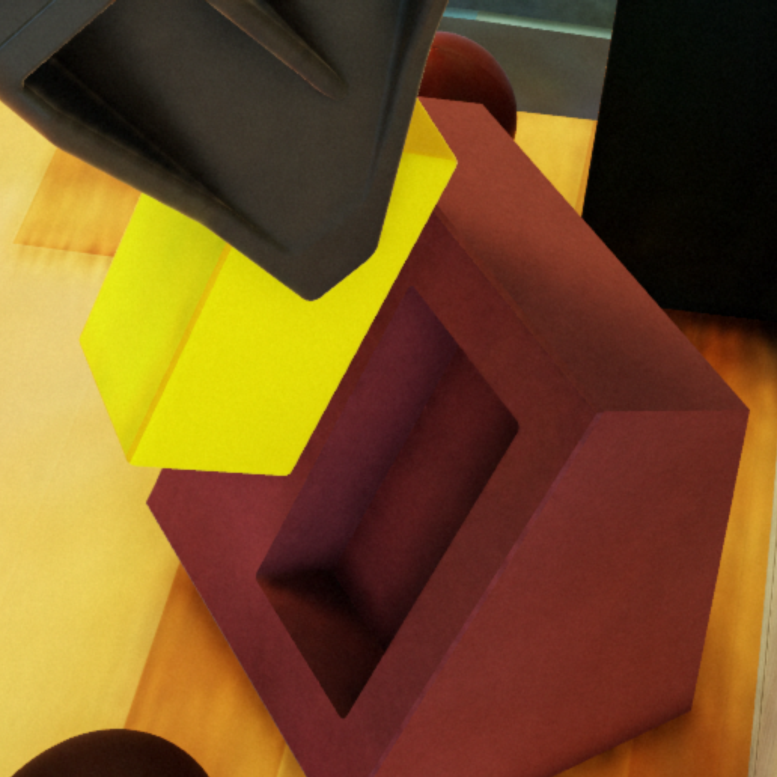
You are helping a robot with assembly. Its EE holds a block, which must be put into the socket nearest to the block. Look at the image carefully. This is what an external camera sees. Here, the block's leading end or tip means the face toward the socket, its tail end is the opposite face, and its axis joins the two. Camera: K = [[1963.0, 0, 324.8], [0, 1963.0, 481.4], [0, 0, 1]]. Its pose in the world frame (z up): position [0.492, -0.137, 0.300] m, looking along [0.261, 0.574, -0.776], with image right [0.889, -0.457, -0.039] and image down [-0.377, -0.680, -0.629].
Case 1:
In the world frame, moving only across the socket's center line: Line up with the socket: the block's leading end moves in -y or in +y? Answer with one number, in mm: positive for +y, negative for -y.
-17.6
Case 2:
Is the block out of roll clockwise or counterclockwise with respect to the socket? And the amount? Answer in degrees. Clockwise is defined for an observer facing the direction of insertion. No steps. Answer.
1° clockwise
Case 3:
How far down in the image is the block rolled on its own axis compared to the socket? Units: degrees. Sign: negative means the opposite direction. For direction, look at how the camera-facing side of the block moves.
1
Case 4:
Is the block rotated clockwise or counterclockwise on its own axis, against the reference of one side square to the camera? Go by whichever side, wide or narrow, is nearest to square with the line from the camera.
Clockwise
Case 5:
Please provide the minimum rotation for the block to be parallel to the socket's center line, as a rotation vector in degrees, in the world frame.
[3, 0, 6]
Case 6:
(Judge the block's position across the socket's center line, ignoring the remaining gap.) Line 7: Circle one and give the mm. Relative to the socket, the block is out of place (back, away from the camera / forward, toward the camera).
Forward, toward the camera, 8.5 mm
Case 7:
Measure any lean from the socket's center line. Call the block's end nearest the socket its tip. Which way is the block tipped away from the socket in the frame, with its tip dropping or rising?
dropping
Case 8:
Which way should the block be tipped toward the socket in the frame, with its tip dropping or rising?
rising
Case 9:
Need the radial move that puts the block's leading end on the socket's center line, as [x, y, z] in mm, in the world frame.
[-16.0, -17.6, -29.3]
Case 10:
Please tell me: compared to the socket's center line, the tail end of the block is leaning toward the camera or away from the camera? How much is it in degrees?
6° away
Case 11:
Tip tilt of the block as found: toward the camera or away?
As found, the tip is tilted 6° toward the camera.
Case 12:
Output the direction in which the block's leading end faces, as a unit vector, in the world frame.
[0.87, -0.13, -0.47]
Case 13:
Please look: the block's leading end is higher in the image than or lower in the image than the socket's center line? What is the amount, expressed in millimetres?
36.7 mm higher
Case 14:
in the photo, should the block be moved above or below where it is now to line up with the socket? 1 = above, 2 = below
2
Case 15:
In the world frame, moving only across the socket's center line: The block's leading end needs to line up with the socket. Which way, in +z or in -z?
-z
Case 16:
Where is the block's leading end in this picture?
(337, 267)
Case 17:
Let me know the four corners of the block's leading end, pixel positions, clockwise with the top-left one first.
(386, 44), (463, 162), (291, 479), (232, 355)
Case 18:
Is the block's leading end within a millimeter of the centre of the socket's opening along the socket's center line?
No
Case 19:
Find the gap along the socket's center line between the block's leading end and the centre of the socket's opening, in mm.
14.0
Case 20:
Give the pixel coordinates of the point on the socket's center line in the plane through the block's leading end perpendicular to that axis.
(304, 511)
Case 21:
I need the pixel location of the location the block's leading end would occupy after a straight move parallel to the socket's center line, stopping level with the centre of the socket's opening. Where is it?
(410, 271)
